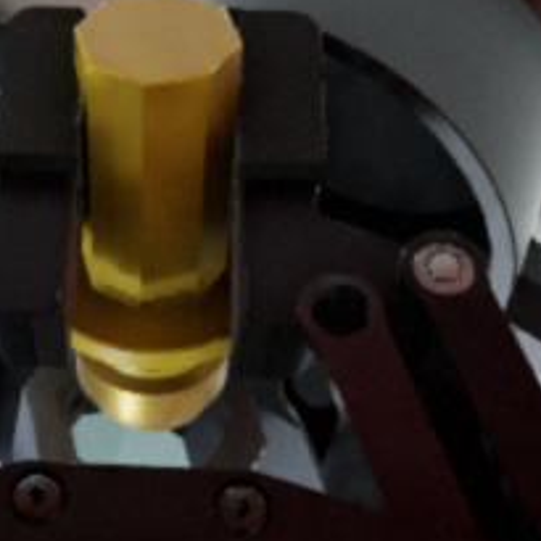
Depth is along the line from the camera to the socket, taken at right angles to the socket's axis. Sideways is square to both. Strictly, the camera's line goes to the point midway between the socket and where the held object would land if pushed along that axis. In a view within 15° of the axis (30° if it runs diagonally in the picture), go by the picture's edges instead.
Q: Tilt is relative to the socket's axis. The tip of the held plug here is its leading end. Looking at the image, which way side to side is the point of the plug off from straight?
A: Right
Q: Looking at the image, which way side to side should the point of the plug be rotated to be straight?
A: Left
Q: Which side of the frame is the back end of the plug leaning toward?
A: Left
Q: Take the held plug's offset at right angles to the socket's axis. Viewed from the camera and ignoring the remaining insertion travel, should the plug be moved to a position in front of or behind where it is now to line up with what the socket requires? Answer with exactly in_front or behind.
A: in_front
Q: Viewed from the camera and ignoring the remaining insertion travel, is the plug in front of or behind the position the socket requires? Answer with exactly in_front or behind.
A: behind
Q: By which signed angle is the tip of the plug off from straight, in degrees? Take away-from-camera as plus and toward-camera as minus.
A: -9°
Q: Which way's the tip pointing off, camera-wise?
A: Toward the camera.
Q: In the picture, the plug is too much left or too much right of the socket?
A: Too much left
